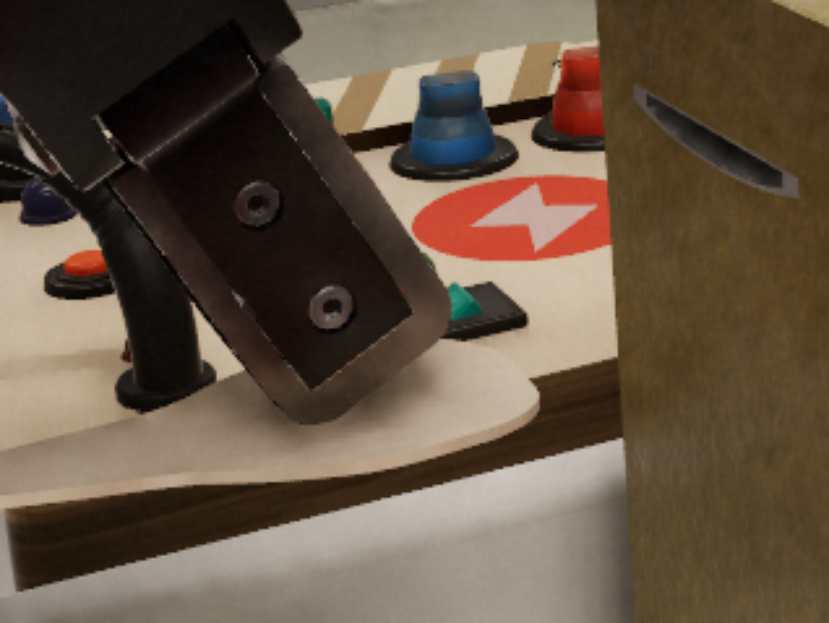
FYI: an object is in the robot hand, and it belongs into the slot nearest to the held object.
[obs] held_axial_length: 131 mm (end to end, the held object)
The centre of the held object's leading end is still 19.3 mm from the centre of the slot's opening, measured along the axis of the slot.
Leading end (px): [524, 379]
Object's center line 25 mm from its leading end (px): [301, 418]
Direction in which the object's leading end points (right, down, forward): [0.90, -0.11, 0.42]
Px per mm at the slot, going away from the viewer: 3.9
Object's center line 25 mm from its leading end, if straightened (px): [307, 434]
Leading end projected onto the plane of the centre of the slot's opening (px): [679, 339]
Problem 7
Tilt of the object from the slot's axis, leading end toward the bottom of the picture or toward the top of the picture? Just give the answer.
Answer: Down
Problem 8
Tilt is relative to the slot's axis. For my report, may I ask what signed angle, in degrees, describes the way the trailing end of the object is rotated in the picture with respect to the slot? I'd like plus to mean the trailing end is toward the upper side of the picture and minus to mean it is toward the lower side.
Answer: +4°
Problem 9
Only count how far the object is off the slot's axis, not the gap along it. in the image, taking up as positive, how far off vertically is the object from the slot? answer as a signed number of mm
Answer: -20.1 mm
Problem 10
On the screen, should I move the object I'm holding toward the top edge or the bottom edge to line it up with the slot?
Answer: top
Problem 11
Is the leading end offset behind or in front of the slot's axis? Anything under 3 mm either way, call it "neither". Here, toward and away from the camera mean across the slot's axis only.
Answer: Behind
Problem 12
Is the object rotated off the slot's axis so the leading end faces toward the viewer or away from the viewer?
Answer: Toward
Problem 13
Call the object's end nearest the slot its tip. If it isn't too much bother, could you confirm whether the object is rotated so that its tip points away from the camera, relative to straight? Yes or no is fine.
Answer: No
